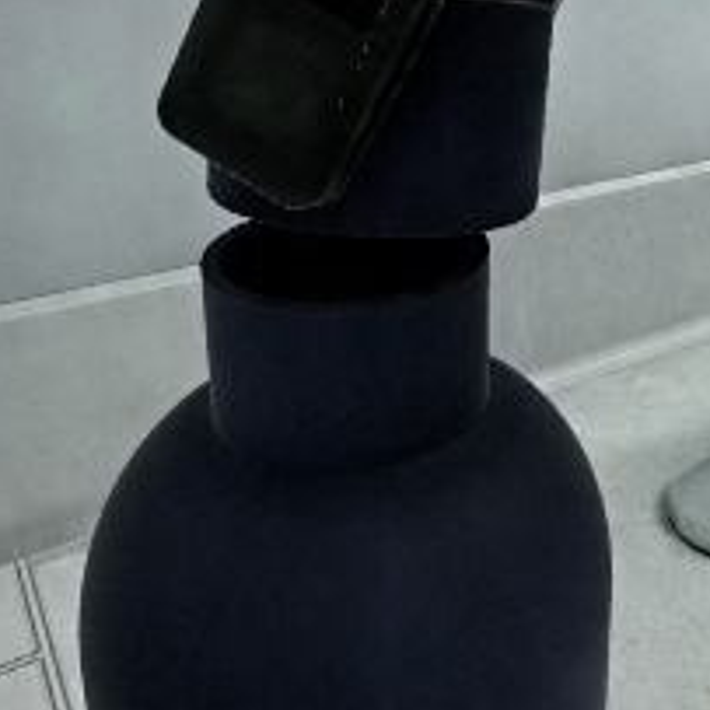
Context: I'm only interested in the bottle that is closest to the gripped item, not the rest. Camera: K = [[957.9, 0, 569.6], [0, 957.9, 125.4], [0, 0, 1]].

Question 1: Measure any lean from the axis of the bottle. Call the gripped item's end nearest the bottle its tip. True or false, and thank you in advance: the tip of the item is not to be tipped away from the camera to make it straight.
False
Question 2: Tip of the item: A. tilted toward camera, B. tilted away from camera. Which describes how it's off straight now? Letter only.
A
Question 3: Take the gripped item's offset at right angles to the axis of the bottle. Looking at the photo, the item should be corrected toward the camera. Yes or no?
Yes
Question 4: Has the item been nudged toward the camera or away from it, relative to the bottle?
Away from it
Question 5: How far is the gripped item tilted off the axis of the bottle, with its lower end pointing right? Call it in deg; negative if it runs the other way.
-5
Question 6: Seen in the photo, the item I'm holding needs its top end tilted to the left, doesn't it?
Yes
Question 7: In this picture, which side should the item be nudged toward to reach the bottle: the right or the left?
It should be nudged toward the left.
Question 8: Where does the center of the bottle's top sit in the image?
(349, 247)
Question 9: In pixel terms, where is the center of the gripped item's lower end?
(377, 197)
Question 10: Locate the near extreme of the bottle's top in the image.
(348, 310)
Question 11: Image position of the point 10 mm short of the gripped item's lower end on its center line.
(382, 123)
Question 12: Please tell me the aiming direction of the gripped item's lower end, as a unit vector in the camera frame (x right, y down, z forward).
[-0.09, 0.99, 0.13]
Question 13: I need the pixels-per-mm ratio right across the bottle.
7.9
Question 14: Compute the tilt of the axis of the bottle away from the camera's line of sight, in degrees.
68°
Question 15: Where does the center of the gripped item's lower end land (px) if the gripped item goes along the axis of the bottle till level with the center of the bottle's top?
(378, 238)
